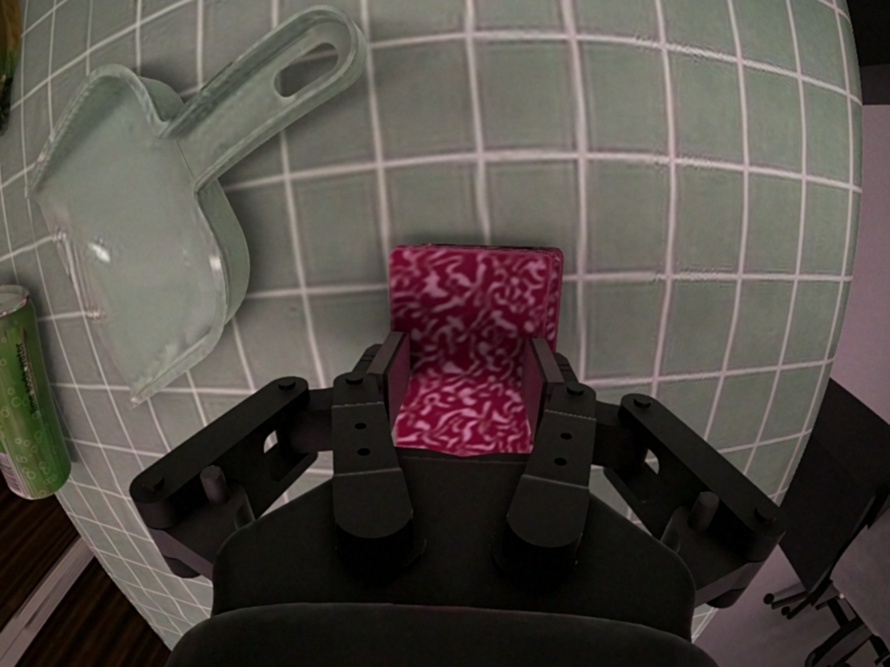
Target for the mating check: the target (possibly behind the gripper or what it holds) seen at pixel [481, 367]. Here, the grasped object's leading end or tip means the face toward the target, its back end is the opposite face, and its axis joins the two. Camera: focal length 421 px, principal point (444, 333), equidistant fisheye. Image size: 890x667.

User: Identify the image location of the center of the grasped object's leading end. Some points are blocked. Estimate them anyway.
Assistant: (466, 361)
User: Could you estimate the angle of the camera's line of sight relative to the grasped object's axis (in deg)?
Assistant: 26
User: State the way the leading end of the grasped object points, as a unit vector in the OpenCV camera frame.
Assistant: [0.06, -0.39, 0.92]
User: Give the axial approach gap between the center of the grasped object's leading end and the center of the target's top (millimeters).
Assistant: 1.2
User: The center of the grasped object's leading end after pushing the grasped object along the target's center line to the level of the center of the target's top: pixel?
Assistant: (466, 359)
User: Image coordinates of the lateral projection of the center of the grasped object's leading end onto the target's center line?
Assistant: (481, 368)
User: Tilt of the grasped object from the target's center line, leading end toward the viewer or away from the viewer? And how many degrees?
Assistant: 1 deg toward
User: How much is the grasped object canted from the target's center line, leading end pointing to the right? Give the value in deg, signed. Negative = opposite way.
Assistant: 1
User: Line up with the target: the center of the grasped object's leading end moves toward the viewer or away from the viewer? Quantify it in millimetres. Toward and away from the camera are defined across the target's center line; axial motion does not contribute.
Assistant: 3.4 mm away
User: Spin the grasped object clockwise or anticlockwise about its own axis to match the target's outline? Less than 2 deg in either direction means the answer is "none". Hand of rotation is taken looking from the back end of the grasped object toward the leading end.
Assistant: none
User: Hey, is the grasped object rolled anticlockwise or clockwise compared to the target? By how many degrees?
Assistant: 1 deg clockwise
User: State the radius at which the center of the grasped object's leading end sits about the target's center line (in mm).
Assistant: 6.4
